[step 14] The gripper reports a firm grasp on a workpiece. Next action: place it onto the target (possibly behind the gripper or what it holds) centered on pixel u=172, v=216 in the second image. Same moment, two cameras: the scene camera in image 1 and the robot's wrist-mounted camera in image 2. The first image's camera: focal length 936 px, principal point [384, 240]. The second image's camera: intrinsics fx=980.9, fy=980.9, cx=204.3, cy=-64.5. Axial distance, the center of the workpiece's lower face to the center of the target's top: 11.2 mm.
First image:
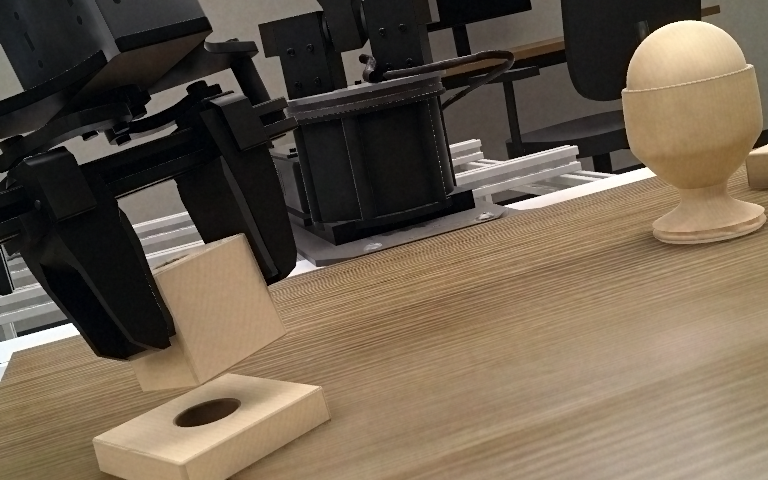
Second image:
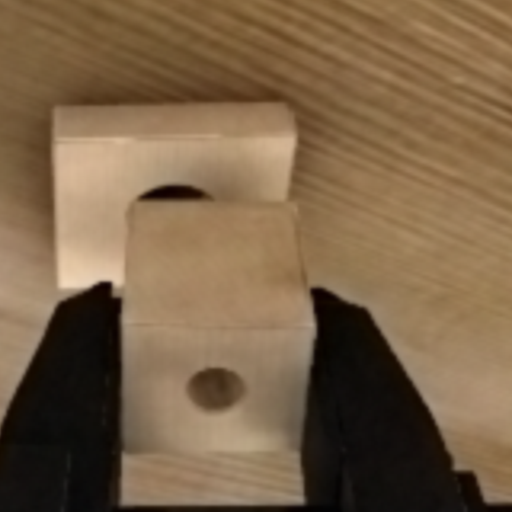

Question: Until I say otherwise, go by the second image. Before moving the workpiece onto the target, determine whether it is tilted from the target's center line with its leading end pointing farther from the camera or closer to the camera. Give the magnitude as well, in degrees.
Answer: 9.5° farther

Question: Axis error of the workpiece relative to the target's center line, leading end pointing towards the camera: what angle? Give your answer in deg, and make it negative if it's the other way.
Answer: -9.5

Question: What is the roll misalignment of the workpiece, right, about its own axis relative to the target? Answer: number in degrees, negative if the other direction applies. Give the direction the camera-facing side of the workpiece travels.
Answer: -1.2

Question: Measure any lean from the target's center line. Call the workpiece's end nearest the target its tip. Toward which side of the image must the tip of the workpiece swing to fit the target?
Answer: Left

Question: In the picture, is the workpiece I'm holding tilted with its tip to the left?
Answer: No

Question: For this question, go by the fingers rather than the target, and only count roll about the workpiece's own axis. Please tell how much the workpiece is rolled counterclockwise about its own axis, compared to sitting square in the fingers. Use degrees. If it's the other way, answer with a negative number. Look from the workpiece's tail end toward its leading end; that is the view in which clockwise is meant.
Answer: 0.5
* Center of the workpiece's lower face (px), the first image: [215, 363]
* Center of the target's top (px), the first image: [207, 412]
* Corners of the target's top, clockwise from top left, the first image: [88, 439], [228, 371], [325, 385], [179, 464]
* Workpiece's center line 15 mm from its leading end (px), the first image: [193, 311]
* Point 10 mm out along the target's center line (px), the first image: [197, 376]
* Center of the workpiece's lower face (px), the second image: [210, 261]
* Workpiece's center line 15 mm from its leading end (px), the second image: [212, 322]
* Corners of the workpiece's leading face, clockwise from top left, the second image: [128, 198], [296, 199], [286, 319], [129, 318]
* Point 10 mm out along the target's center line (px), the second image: [175, 258]
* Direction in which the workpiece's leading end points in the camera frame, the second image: [-0.02, -0.42, 0.91]
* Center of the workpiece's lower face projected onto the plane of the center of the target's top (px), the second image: [204, 214]
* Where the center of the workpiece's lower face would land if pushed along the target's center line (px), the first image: [226, 402]
